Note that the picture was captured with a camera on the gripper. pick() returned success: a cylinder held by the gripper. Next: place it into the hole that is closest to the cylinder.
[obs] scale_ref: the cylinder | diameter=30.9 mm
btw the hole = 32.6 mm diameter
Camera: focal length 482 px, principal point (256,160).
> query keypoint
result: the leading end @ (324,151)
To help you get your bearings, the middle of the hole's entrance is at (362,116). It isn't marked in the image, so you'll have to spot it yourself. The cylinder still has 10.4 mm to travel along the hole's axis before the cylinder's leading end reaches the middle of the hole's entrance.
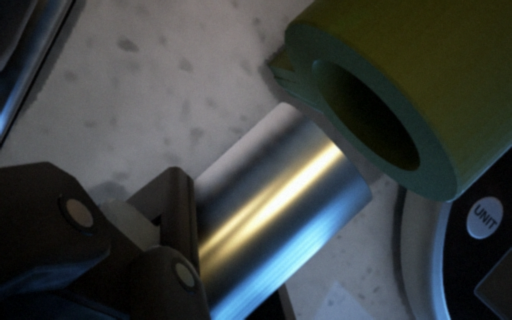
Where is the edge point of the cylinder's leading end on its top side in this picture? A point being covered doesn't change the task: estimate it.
(279,104)
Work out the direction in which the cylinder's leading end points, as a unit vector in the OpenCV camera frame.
[0.74, -0.67, 0.07]
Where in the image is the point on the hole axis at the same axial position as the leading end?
(329,148)
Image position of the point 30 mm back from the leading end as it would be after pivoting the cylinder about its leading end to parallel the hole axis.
(230,239)
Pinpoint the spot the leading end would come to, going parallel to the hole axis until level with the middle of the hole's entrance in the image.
(356,122)
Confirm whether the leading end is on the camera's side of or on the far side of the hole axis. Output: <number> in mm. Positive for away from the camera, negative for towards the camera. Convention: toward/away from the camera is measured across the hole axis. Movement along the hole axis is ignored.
+6.6
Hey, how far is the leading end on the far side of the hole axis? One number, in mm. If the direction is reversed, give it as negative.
+6.6
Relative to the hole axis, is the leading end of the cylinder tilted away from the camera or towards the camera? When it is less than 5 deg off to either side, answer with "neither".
neither
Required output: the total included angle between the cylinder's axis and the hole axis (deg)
0 deg
